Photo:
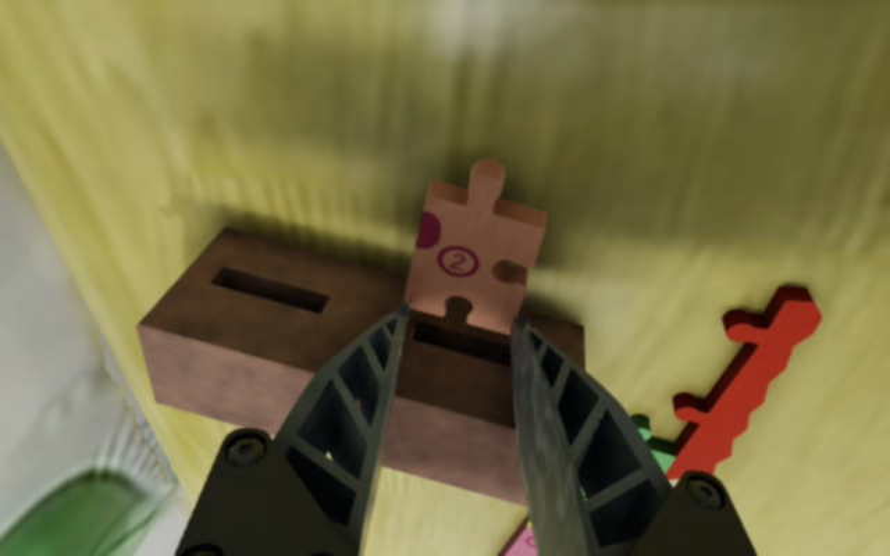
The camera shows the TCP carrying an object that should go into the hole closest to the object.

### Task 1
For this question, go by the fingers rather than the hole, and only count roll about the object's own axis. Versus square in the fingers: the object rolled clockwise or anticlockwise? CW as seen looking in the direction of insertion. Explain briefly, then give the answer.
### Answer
Across its leading end, its midline runs from (404, 298) to (512, 327)
Square in the fingers, that would run from (403, 303) to (512, 321)
So it's rolled about 8° clockwise
So: Clockwise
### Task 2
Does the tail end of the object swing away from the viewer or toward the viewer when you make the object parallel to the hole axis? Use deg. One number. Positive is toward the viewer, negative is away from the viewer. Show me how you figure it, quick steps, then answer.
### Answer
Leading end at (458, 312)
30 mm back along its center line: (485, 233)
If it were straight, that would be at (485, 225)
The difference has a component of 7.1 px toward the viewer
At about 2.41 px/mm, that's 7.1 / 2.41 = 2.9 mm
Its tail end leans asin(2.9 / 30) = 6° that way, so its leading end points away from the viewer
So: -6
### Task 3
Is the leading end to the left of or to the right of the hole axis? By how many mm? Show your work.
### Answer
Leading end at (458, 312), hole at (468, 344)
Gap along the axis ≈ 8.6 mm
Pushed straight in, it lands at (451, 333)
Its miss has a component of 19.1 px to the left
Scale that way ≈ 3.55 px/mm
Offset = 19.1 / 3.55 = 5.4 mm
So: Left, 5.4 mm
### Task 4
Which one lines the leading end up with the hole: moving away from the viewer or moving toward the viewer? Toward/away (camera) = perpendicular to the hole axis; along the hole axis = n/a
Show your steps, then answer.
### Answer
Leading end at (458, 312), hole at (468, 344)
Gap along the axis ≈ 8.6 mm
Pushed straight in, it lands at (451, 333)
Its miss has a component of 5.5 px away from the viewer
Scale that way ≈ 2.57 px/mm
Offset = 5.5 / 2.57 = 2.1 mm
So: Toward
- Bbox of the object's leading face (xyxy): [401, 290, 513, 335]
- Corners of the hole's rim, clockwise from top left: (416, 320), (524, 350), (522, 370), (410, 339)
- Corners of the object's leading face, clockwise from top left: (407, 290), (513, 318), (510, 335), (401, 306)
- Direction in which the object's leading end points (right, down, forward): [-0.19, 0.67, 0.72]
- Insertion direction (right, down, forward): [-0.20, 0.73, 0.65]
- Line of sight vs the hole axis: 43°
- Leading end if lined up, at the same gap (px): (475, 324)
